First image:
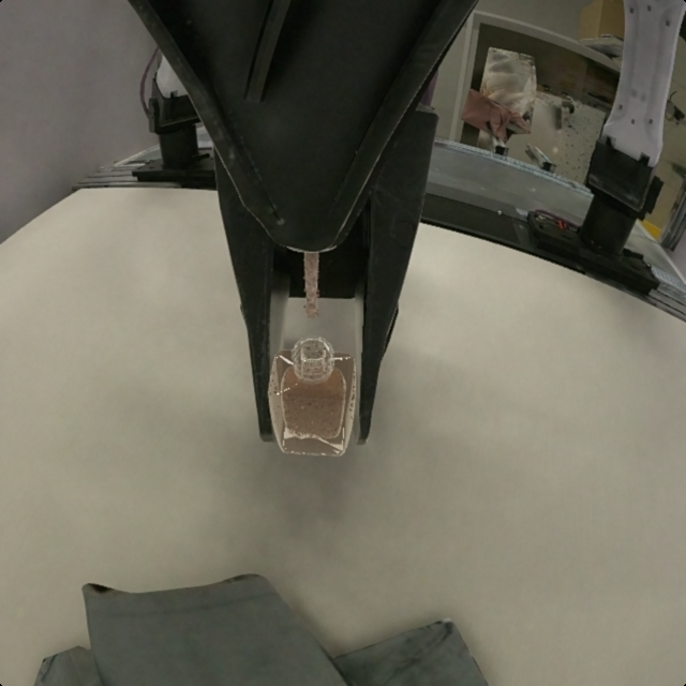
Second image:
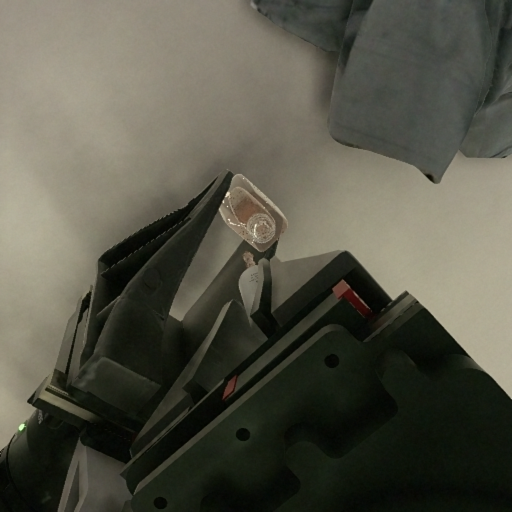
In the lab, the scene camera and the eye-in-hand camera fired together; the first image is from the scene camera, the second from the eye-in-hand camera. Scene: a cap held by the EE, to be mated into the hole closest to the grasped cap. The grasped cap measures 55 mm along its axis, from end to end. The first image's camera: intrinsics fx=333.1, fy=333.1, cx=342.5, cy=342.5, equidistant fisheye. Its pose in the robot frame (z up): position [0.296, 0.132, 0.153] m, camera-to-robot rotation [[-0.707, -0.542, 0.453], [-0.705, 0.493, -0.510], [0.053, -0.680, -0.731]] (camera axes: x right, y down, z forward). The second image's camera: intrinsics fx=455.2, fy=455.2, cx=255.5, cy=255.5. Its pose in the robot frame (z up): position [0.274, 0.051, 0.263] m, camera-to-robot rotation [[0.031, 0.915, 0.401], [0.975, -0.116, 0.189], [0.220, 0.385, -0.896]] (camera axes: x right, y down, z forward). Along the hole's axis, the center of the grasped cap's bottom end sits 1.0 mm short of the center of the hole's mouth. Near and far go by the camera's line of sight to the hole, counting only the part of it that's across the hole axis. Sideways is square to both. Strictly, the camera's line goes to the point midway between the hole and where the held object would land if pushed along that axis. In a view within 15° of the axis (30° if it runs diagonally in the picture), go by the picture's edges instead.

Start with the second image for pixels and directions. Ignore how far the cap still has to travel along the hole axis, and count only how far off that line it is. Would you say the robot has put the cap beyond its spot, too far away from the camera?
Yes
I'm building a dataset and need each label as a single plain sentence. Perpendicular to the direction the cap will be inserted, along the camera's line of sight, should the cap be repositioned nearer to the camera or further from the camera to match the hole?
It should be repositioned nearer to the camera.
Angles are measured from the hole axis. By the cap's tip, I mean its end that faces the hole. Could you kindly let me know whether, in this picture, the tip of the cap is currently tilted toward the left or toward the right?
The tip is tilted toward the right.
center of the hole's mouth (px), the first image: (313, 348)
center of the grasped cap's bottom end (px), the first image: (312, 316)
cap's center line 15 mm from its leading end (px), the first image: (312, 273)
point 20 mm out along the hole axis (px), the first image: (312, 290)
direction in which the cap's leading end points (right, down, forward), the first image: [-0.06, 0.72, 0.69]
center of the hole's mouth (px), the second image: (263, 231)
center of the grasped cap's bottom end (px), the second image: (246, 253)
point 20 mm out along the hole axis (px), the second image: (275, 248)
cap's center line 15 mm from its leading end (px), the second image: (252, 269)
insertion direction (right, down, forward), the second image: [-0.22, -0.39, 0.90]
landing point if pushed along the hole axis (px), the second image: (246, 252)
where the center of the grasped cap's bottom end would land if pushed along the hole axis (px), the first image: (312, 318)
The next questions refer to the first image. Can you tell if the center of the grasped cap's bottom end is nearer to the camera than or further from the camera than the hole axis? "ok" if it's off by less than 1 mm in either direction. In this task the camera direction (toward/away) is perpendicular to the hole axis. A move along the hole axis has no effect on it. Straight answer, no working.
further
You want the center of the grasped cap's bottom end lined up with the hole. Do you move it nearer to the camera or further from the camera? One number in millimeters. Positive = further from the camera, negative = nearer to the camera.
-12
